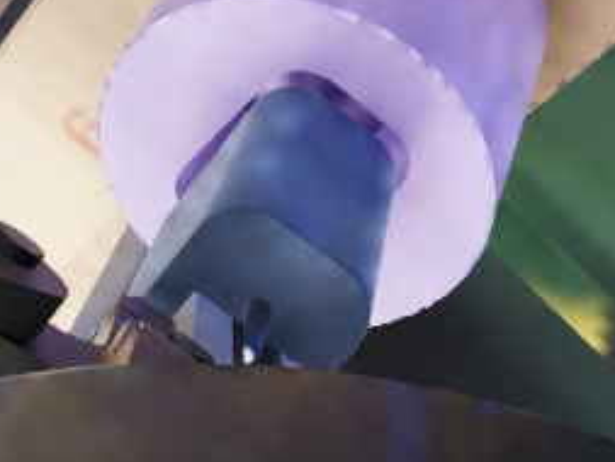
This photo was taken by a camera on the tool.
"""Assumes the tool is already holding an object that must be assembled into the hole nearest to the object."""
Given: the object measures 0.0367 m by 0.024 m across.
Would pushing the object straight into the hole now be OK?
Not yet. Swing the object's back end 2 deg left and 19 deg away from the camera, pivoting on its leading end. Twist it 4 deg clockwise, as seen from its back end. Then guide it straight in.
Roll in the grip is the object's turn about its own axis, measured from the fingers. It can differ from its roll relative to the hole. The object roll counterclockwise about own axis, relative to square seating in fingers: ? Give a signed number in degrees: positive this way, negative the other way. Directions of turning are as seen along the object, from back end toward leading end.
0
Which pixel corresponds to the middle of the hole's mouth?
(288, 177)
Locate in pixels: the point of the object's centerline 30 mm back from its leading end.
(245, 291)
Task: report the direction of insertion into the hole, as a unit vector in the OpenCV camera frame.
[0.32, -0.67, 0.67]
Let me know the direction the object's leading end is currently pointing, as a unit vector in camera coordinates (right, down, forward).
[0.18, -0.45, 0.88]
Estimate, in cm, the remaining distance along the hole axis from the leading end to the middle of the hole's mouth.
0.74 cm
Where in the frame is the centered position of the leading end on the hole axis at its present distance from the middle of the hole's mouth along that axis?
(274, 207)
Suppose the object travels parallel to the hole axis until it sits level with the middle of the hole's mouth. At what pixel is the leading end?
(289, 176)
